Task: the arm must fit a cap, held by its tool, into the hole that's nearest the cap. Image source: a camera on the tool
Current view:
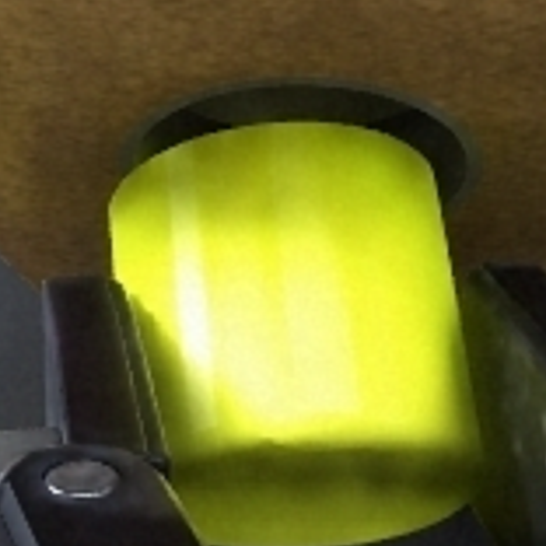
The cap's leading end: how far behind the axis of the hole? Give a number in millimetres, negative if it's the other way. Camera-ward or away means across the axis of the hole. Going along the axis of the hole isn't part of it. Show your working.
Leading end at [270, 200], hole at [297, 169]
Gap along the axis ≈ 4.4 mm
Pushed straight in, it lands at [270, 160]
Its miss has a component of 9.0 px toward the viewer
Scale that way ≈ 4.97 px/mm
Offset = 9.0 / 4.97 = 1.8 mm
Answer: -1.8
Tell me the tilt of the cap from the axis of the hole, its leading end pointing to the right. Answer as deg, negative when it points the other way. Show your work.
Leading end at [270, 200]
20 mm back along its center line: [296, 399]
If it were straight, that would be at [270, 399]
The difference has a component of 26.0 px to the right
At about 11.37 px/mm, that's 26.0 / 11.37 = 2.3 mm
Its back end leans asin(2.3 / 20) = 7° that way, so its leading end points to the left
Answer: -7
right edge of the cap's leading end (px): [434, 186]
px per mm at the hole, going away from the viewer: 4.9
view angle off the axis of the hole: 61 degrees
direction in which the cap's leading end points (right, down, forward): [-0.02, -0.84, 0.54]
